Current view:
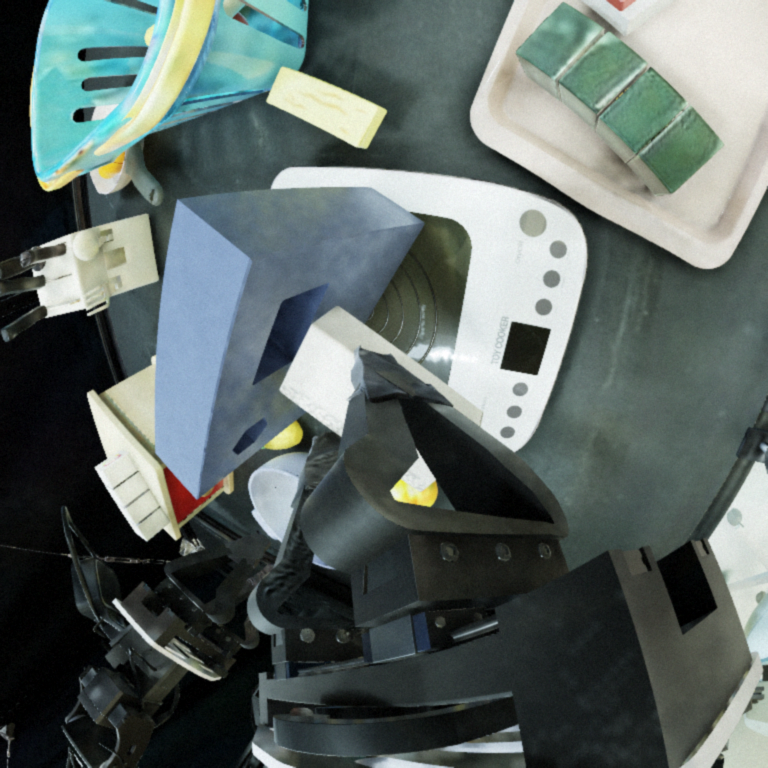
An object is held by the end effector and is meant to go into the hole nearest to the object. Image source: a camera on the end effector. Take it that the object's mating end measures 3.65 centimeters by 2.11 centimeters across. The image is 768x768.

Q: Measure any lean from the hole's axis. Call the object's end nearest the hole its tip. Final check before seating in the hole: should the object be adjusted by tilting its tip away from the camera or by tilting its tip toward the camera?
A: It should be adjusted by tilting its tip 6.9° away from the camera.

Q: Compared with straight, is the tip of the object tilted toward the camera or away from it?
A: The tip is tilted 6.9° toward the camera.

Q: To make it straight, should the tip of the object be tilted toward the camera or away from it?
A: The tip should be tilted 6.9° away from the camera.

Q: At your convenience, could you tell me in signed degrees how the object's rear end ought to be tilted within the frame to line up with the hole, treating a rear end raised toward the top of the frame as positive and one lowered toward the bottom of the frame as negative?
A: -4.4°

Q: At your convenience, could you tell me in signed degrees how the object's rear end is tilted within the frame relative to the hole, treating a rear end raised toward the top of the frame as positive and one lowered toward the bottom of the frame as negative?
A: +4.4°

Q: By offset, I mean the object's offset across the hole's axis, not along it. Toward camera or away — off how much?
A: 10.2 mm away from the camera.

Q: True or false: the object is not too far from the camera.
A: False
